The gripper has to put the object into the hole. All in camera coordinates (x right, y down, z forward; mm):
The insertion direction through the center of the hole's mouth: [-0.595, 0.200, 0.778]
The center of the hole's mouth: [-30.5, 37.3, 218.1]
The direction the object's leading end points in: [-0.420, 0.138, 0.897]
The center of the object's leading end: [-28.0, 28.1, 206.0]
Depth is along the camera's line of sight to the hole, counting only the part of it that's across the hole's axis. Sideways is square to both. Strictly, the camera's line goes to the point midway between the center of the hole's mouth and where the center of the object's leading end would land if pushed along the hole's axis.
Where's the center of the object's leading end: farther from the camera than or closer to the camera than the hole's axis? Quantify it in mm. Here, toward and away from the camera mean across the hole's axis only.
5.0 mm closer
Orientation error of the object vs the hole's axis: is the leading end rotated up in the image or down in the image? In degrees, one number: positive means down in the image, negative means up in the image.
-3
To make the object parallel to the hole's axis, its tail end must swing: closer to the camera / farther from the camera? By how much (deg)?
12° farther
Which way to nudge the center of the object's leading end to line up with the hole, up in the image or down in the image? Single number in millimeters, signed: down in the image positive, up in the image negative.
7.0
